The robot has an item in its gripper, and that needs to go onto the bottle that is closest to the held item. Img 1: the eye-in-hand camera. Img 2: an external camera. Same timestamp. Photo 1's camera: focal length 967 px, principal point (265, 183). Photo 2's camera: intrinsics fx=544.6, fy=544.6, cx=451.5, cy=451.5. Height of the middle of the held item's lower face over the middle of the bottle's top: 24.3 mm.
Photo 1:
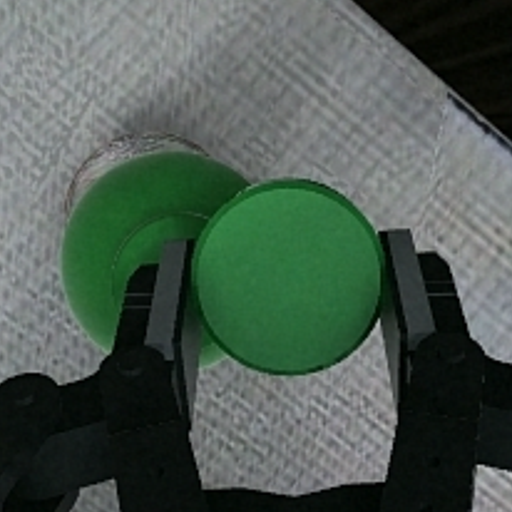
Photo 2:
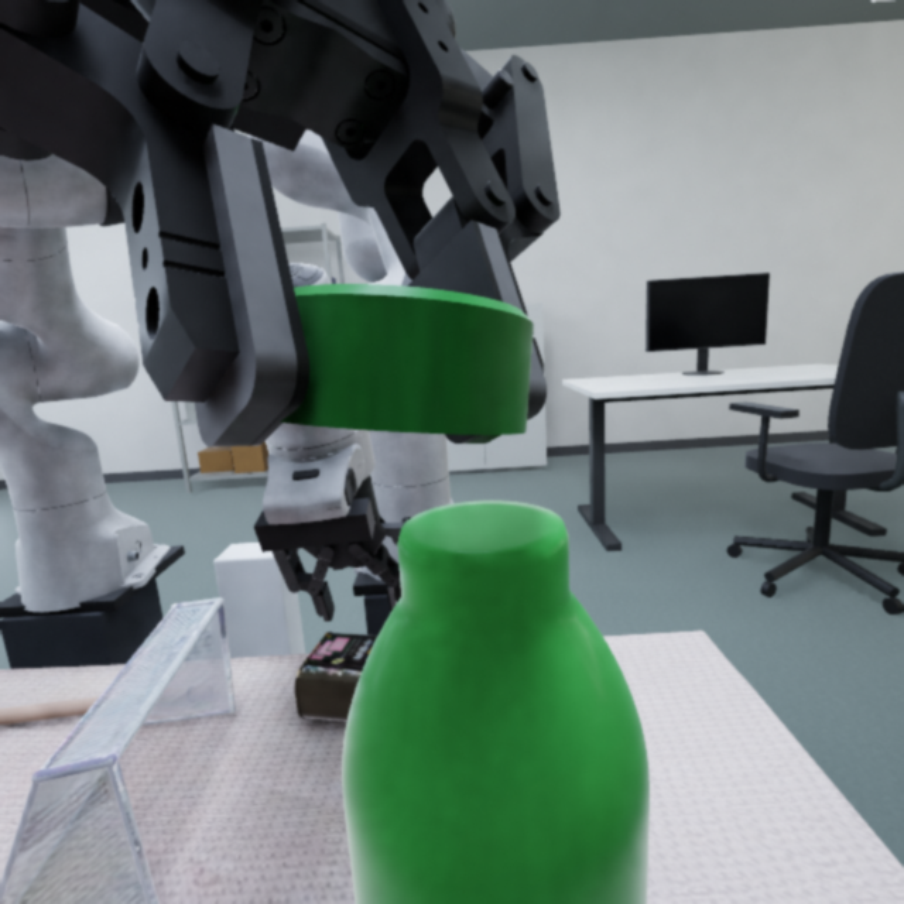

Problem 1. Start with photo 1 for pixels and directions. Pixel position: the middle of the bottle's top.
(182, 284)

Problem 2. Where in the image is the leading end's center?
(288, 268)

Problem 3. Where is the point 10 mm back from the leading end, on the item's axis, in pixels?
(288, 274)

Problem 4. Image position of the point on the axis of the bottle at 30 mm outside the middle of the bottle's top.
(190, 304)

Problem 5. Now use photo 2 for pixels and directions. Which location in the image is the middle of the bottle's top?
(481, 524)

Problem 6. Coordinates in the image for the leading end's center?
(397, 423)

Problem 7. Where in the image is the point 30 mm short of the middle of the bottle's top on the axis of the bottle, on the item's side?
(473, 373)

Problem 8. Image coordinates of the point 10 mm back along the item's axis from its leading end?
(401, 359)

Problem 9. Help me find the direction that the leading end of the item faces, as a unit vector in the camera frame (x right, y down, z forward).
[-0.06, 0.99, 0.10]

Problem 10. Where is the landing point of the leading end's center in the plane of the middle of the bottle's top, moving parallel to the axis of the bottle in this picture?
(410, 568)

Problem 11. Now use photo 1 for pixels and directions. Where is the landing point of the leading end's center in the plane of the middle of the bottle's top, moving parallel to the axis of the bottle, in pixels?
(272, 256)

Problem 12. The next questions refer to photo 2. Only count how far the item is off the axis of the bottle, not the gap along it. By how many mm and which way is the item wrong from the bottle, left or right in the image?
14 mm left

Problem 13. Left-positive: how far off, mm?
14 mm

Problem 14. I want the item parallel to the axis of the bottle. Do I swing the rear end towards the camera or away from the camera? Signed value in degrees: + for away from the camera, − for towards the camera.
-6

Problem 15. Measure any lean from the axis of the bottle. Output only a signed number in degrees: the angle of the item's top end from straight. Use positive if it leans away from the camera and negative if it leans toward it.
6

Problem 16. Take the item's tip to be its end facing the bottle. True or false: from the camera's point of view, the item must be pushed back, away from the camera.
True

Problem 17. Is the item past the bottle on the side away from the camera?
No

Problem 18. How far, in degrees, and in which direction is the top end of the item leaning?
7° to the right

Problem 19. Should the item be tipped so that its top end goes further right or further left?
left

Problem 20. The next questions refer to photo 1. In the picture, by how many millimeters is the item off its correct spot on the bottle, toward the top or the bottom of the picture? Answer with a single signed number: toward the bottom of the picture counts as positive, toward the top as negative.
-7 mm
